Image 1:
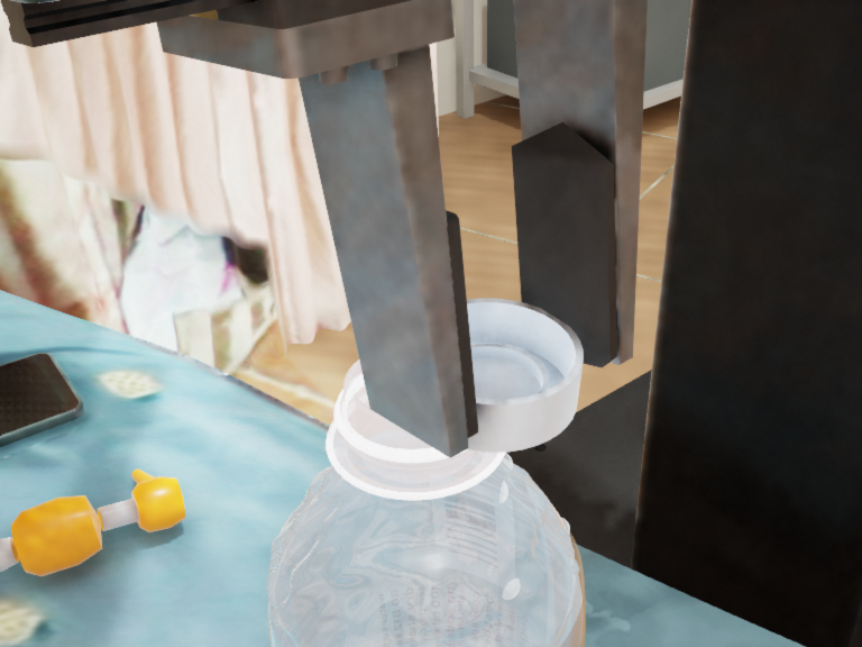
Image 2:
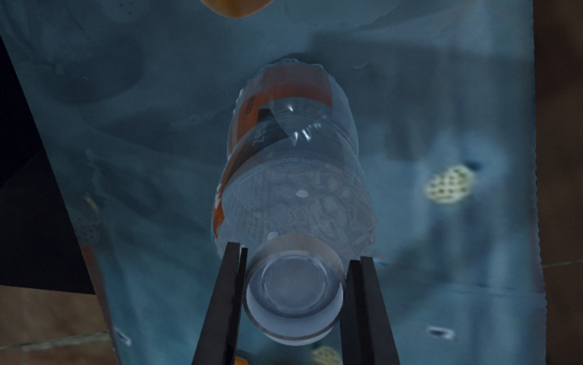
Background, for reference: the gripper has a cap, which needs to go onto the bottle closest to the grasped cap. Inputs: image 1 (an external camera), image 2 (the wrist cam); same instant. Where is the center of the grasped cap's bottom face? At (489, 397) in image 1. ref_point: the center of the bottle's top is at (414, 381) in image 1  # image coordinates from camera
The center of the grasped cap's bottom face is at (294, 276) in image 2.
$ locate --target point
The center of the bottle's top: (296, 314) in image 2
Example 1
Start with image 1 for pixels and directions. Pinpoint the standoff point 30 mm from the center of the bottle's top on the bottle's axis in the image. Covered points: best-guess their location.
(408, 255)

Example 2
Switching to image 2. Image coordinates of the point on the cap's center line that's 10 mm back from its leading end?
(294, 293)

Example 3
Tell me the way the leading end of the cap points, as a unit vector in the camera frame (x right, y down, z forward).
[0.00, -0.37, 0.93]

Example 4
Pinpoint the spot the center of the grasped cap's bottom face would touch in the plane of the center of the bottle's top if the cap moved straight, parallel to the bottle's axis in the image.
(294, 268)

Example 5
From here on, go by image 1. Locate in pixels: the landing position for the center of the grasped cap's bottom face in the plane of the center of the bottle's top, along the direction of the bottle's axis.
(489, 418)

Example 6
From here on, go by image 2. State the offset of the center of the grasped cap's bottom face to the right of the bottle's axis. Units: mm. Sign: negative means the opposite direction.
0

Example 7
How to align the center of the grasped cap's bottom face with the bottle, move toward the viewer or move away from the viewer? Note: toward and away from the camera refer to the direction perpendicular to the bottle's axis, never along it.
Away

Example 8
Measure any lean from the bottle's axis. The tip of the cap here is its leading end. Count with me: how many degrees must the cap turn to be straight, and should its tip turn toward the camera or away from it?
3.8 degrees, toward the camera.

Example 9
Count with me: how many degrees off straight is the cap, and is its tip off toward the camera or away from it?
3.8 degrees, away from the camera.

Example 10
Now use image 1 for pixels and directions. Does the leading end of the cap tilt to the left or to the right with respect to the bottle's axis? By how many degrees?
2.7° left

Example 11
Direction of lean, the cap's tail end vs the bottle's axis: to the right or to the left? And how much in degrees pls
2.7° right
